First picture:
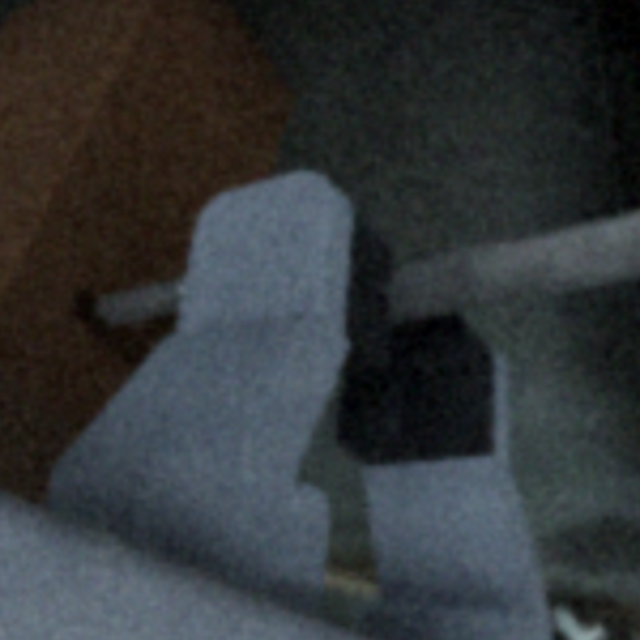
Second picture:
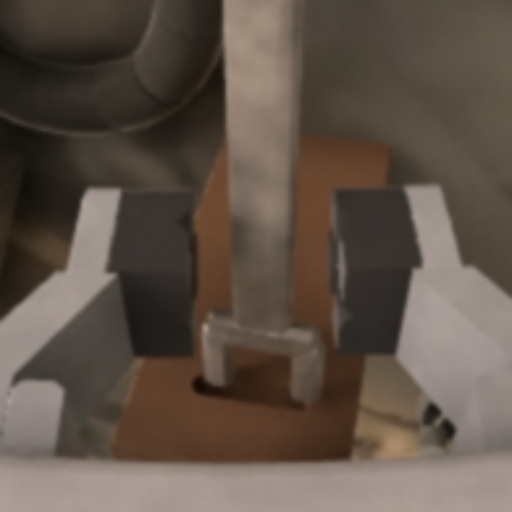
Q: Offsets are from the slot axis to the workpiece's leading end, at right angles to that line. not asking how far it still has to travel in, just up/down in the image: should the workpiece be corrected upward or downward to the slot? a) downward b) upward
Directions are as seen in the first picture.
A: b
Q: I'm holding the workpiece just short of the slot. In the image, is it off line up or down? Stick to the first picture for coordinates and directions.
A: down
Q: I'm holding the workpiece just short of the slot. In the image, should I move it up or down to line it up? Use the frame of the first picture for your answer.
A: up
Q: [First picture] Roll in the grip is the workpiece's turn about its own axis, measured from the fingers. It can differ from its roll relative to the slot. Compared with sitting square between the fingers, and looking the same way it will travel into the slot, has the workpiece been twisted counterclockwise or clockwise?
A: clockwise
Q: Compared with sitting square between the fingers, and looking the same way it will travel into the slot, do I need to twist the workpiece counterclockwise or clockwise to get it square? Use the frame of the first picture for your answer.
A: counterclockwise
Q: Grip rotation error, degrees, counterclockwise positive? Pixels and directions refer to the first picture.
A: -14°
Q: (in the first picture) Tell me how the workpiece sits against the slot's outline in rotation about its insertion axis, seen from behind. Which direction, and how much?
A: Clockwise, 2 degrees
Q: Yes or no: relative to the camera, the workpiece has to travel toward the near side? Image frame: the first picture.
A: Yes
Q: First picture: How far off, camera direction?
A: 1.7 mm too far from the camera.
